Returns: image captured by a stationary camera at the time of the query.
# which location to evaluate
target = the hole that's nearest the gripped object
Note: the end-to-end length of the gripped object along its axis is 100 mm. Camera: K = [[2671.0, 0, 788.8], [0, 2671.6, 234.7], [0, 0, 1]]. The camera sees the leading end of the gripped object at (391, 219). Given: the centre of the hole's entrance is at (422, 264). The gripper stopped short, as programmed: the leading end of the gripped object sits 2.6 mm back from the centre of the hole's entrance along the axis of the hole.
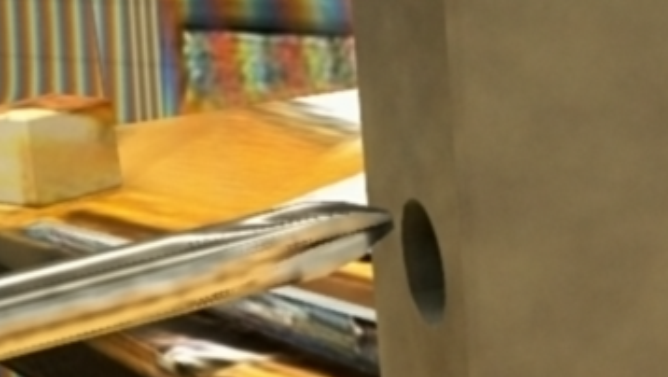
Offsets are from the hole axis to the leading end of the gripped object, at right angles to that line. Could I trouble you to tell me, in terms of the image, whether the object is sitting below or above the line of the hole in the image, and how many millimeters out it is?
Above, 3.7 mm

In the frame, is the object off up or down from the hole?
up
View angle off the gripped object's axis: 75.4 degrees

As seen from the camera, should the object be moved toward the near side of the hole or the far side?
far

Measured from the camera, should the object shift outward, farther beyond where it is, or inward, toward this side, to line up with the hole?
Outward
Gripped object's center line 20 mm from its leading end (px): (123, 286)

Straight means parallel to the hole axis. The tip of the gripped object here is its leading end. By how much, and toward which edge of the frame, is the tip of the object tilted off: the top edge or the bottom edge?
3.9° toward the top edge

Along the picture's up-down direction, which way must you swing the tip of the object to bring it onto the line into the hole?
Downward

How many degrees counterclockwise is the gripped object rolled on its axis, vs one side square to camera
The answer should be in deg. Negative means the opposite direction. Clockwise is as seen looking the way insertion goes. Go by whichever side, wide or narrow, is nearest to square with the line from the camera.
-23.4
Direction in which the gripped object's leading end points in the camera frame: [0.89, -0.24, 0.39]
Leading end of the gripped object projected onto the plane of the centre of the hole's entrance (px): (424, 213)
